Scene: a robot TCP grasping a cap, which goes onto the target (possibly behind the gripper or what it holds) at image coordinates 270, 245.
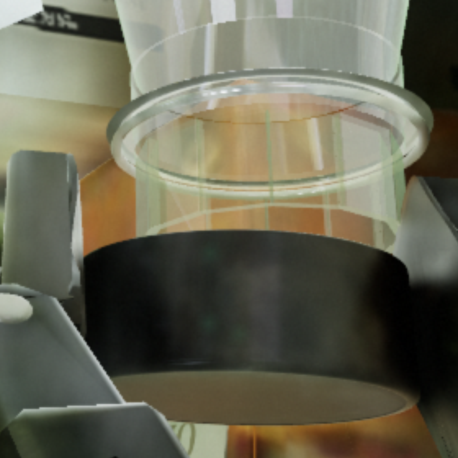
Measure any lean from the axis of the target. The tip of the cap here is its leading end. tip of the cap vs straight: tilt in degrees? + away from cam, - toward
-2°
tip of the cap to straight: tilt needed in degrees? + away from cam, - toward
+2°
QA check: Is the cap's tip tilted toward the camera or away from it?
The tip is tilted 2° toward the camera.
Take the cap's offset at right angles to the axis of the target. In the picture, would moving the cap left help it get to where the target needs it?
No
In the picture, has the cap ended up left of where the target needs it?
Yes
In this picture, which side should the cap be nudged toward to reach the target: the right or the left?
It should be nudged toward the right.
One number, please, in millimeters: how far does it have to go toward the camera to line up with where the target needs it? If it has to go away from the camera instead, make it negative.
-10.8 mm
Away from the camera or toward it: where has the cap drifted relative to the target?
Toward it
